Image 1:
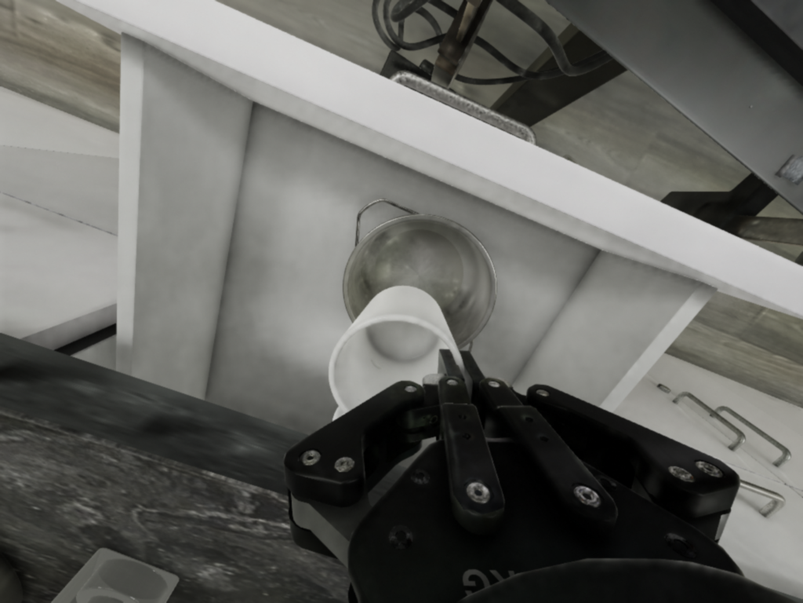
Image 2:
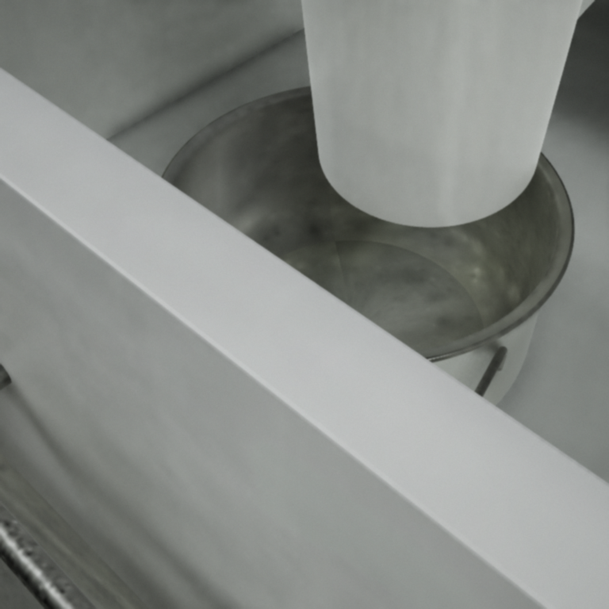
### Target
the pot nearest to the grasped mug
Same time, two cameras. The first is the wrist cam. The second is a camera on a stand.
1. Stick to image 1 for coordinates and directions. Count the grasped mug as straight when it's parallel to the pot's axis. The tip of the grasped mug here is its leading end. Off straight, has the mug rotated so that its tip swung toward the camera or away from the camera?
Away from the camera

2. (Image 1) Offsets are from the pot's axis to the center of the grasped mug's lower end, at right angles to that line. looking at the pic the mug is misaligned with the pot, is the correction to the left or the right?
to the right

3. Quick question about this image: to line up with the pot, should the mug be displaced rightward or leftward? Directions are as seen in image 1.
It should be displaced rightward.

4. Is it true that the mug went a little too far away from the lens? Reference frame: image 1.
Yes

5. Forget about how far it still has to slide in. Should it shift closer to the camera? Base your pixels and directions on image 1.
Yes
